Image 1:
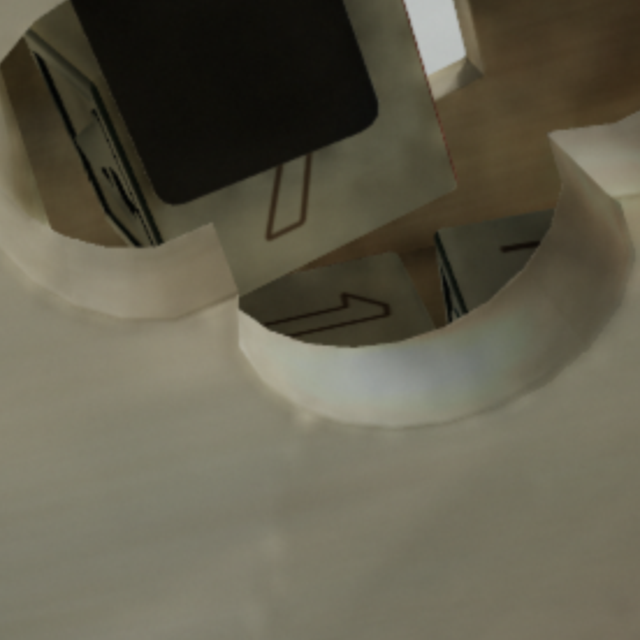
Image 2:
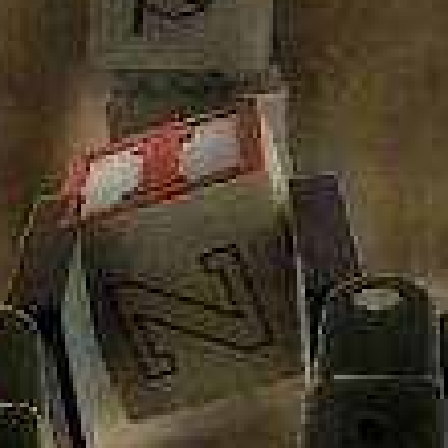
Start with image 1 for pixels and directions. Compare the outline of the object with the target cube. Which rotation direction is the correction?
Clockwise
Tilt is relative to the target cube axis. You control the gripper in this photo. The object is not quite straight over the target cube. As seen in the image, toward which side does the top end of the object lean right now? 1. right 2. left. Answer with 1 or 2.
2
